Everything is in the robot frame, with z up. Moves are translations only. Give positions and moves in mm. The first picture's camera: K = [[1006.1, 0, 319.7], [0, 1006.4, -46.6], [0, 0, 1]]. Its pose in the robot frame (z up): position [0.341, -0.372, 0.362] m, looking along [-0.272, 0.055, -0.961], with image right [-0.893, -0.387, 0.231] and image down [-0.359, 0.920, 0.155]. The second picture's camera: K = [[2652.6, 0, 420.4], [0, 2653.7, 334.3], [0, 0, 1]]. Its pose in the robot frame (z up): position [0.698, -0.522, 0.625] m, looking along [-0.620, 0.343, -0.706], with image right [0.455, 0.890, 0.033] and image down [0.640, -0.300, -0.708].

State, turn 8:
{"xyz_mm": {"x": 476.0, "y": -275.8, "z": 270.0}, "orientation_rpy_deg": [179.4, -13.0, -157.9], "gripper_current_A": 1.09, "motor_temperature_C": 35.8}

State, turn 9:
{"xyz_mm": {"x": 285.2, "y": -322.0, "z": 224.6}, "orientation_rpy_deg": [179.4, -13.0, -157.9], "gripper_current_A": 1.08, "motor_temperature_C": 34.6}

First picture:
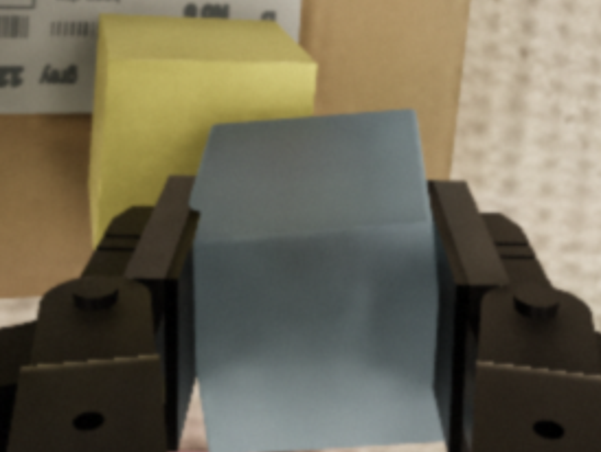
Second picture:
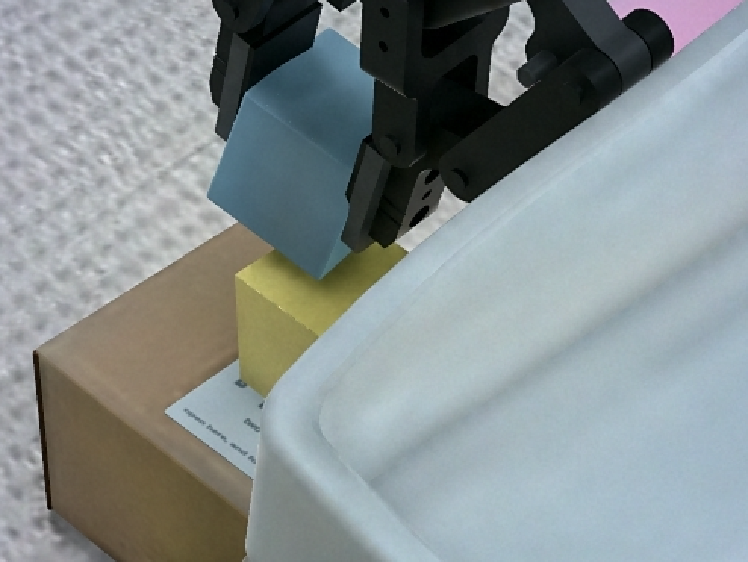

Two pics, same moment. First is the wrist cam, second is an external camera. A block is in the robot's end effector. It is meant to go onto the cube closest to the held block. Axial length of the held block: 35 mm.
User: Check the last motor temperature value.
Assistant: 34.6 C

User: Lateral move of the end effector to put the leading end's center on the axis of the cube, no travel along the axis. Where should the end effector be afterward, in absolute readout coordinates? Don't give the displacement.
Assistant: {"x": 305.0, "y": -321.3, "z": 224.6}

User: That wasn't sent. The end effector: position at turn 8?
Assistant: {"x": 476.0, "y": -275.8, "z": 270.0}
